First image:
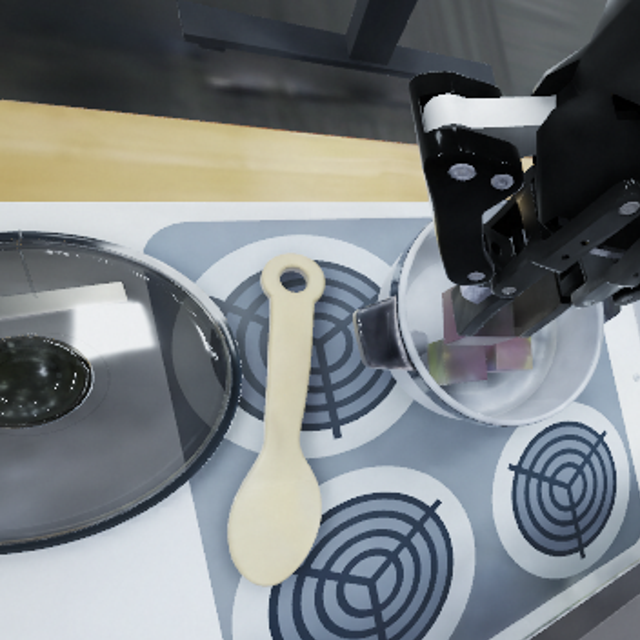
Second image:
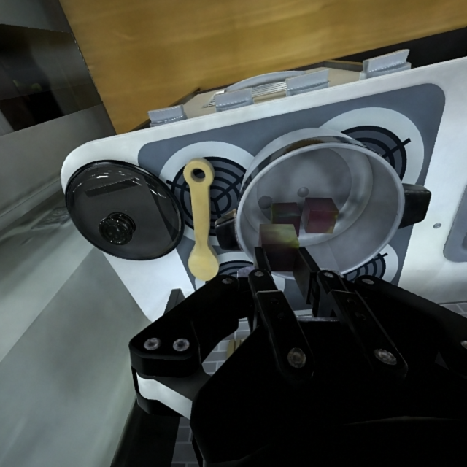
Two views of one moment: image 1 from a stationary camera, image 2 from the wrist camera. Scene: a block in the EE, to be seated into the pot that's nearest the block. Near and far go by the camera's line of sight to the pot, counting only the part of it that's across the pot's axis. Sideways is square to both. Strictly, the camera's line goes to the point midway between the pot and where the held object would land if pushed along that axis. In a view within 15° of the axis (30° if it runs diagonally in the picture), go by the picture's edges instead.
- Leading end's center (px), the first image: (467, 319)
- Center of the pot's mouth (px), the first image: (517, 309)
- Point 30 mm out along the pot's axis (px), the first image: (547, 298)
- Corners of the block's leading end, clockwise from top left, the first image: (441, 292), (489, 296), (492, 345), (443, 345)
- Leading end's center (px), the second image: (275, 237)
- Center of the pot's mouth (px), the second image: (316, 225)
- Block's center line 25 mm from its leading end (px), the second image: (279, 258)
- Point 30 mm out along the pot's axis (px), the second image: (326, 250)
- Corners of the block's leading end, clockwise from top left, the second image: (259, 223), (293, 223), (289, 250), (258, 250)
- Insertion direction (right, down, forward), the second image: [0.05, -0.59, 0.81]
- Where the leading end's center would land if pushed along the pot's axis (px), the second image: (274, 233)
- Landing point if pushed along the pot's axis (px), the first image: (462, 321)
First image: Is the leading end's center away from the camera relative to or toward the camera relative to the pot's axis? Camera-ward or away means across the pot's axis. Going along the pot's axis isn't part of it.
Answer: Toward
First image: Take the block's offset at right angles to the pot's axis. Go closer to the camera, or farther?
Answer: Farther.
